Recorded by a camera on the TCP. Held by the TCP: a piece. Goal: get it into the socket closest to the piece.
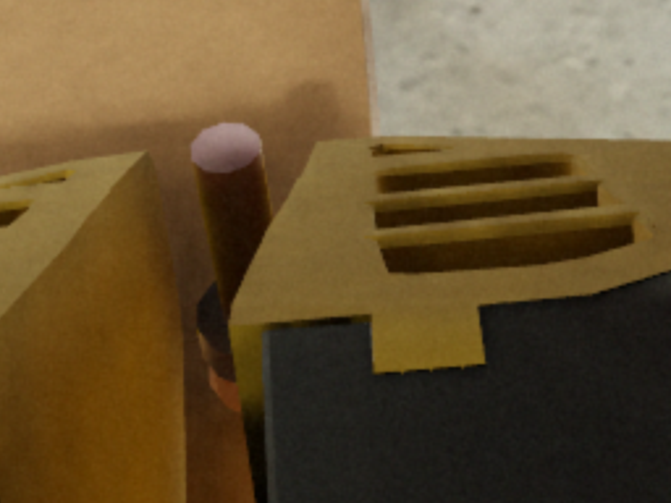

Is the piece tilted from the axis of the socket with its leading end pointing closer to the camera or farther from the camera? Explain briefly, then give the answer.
If it were straight, the piece would be seen about 38° from end-on
It's seen about 41° from end-on
Its back end leans 41 - 38 = 3° farther from the camera, so its leading end points closer to the camera
Answer: closer
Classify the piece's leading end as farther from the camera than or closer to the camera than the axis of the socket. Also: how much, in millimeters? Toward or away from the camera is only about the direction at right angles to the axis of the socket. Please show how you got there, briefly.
Leading end at [261, 339], socket at [274, 362]
Gap along the axis ≈ 2.7 mm
Pushed straight in, it lands at [266, 362]
Its miss has a component of 1.6 px farther from the camera
Scale that way ≈ 11.68 px/mm
Offset = 1.6 / 11.68 = 0.1 mm
Answer: 0.1 mm farther
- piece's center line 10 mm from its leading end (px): [240, 238]
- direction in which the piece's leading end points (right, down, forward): [0.14, 0.76, 0.63]
